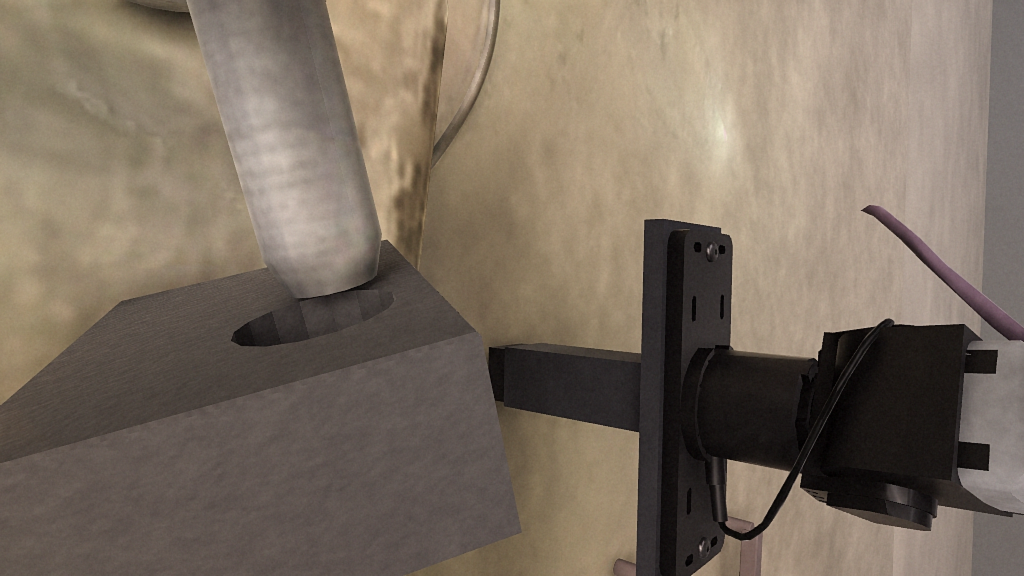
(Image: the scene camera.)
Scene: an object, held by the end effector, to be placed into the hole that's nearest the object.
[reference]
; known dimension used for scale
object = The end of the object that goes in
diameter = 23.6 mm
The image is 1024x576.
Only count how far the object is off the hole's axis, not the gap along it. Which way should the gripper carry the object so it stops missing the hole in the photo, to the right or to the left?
It should carry it to the left.

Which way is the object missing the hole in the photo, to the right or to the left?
It's missing it to the right.

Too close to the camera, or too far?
Too far.

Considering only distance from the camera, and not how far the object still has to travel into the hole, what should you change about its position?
Move it closer to the camera

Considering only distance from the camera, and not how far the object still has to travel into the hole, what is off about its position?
It is too far from the camera
